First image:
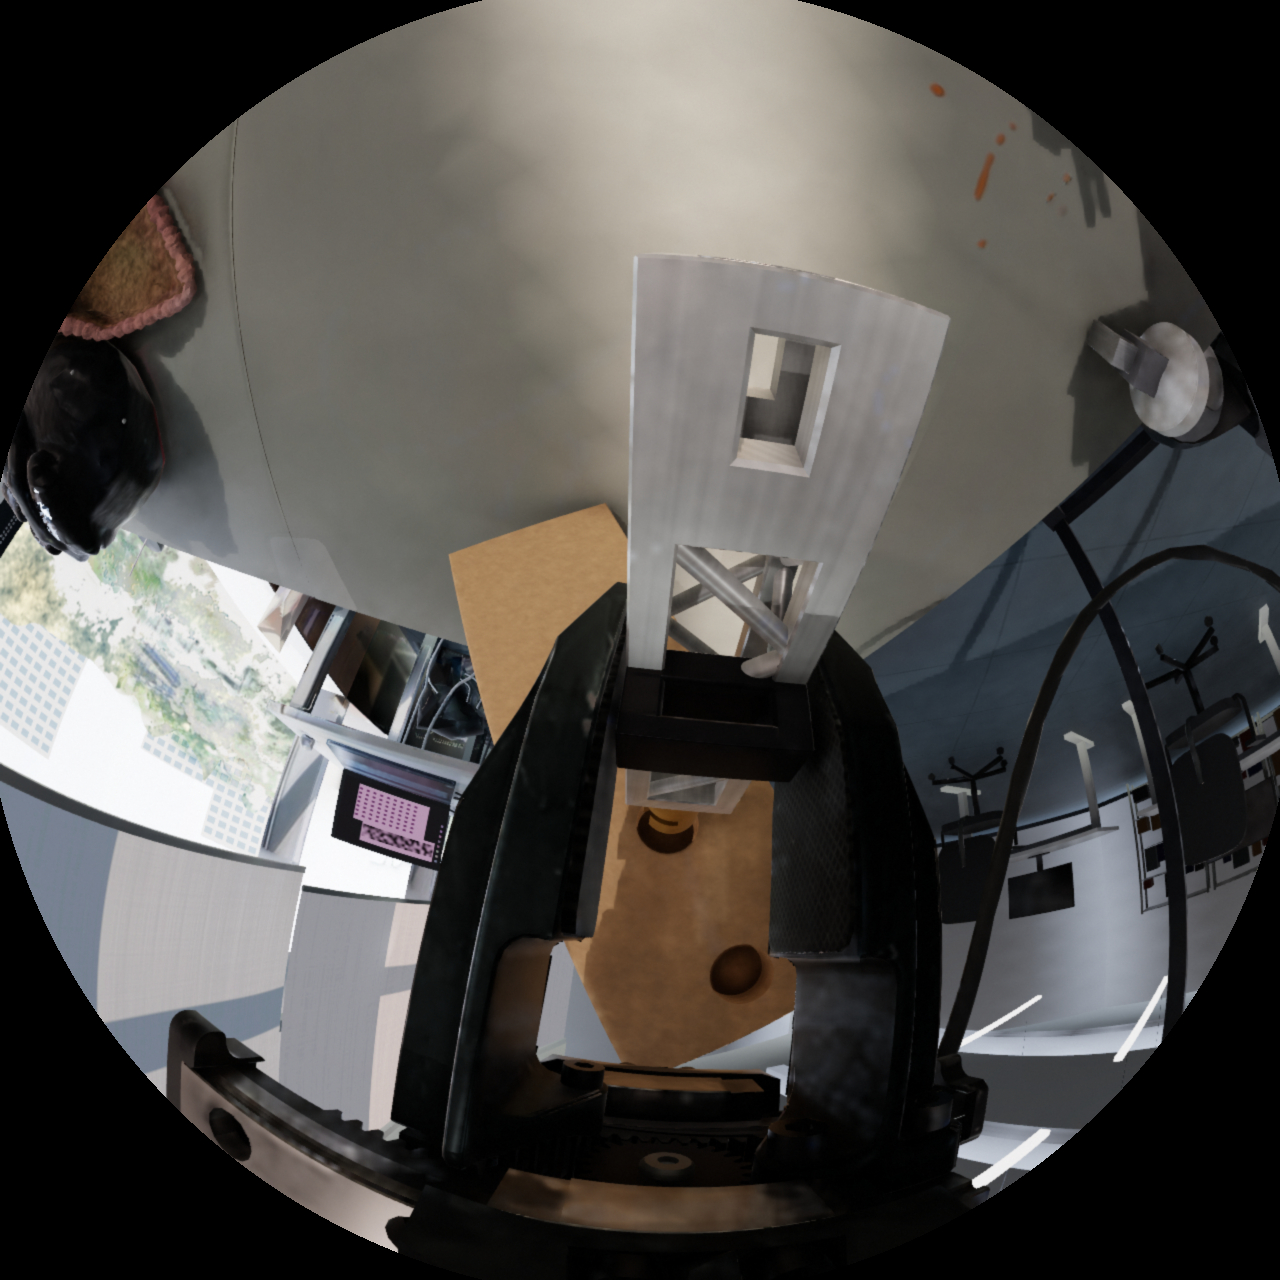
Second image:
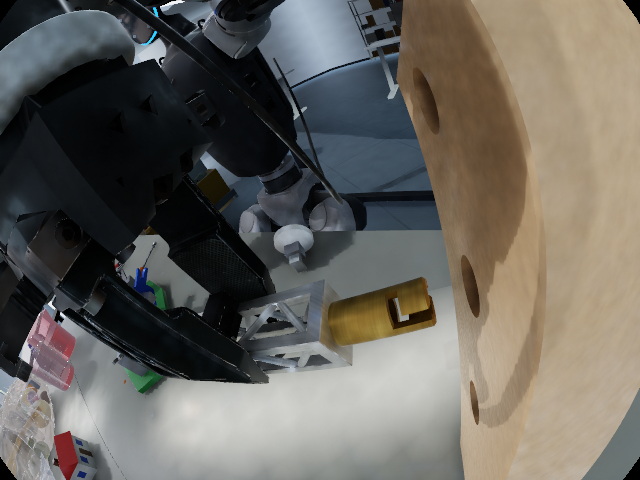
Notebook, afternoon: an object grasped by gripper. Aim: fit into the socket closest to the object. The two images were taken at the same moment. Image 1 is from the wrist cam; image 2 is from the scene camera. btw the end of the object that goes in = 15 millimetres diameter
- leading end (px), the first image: (670, 809)
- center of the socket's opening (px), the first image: (667, 823)
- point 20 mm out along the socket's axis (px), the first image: (671, 810)
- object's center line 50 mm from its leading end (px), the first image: (694, 715)
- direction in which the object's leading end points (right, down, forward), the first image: [-0.03, 0.65, 0.76]
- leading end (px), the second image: (431, 300)
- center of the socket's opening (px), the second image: (470, 286)
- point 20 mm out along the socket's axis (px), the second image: (403, 302)
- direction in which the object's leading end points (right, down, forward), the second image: [0.86, -0.32, -0.39]
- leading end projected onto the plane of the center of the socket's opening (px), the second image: (469, 290)
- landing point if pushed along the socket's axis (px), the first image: (667, 817)
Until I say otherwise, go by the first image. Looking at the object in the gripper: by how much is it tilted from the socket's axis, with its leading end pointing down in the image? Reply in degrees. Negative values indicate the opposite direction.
7
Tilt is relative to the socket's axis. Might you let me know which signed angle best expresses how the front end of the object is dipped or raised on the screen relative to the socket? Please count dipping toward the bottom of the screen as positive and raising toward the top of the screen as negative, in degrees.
+7°
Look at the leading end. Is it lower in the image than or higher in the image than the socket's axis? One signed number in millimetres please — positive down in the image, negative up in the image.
-2.0
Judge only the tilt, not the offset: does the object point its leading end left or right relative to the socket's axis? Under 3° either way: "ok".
ok
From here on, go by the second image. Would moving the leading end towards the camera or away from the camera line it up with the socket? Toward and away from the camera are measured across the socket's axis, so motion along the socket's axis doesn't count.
towards
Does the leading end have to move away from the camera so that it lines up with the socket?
no
